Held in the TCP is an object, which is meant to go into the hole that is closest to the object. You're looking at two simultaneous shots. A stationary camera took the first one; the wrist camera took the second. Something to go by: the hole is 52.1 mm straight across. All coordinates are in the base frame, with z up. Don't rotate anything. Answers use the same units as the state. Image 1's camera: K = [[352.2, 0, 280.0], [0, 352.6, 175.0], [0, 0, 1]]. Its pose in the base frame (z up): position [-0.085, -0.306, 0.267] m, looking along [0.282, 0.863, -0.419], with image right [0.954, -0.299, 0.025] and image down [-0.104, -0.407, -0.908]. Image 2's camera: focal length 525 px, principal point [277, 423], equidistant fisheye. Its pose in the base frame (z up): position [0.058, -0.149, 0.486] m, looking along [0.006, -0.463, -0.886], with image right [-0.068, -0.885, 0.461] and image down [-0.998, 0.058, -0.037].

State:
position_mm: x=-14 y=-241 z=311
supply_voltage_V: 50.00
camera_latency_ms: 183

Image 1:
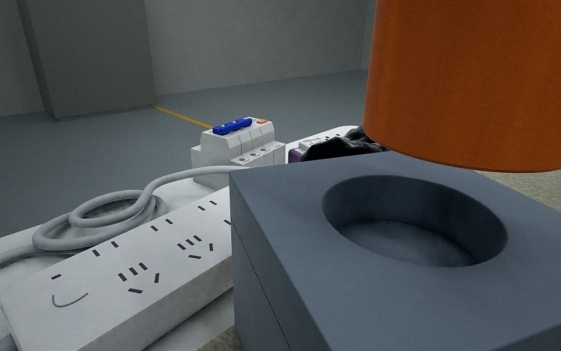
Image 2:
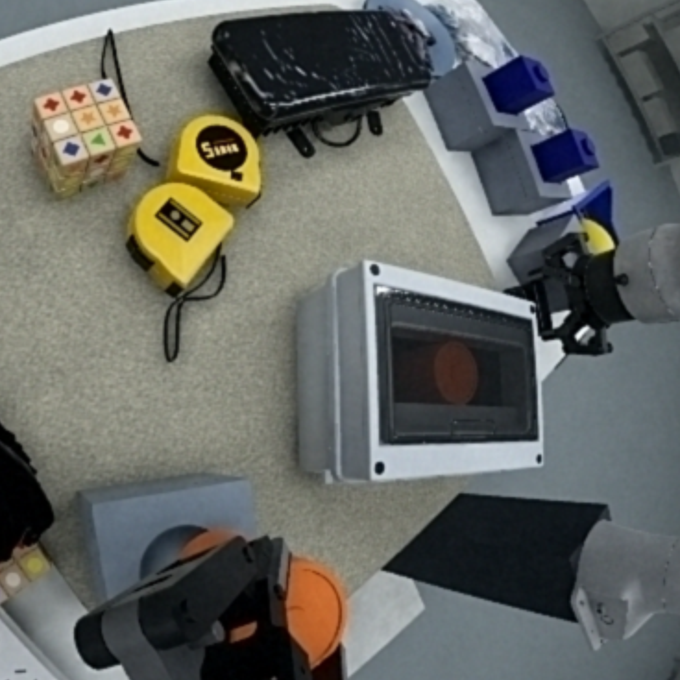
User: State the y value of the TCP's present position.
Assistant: -241 mm
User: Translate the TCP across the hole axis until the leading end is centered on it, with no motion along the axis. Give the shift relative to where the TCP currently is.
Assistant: x=-3 y=10 z=0
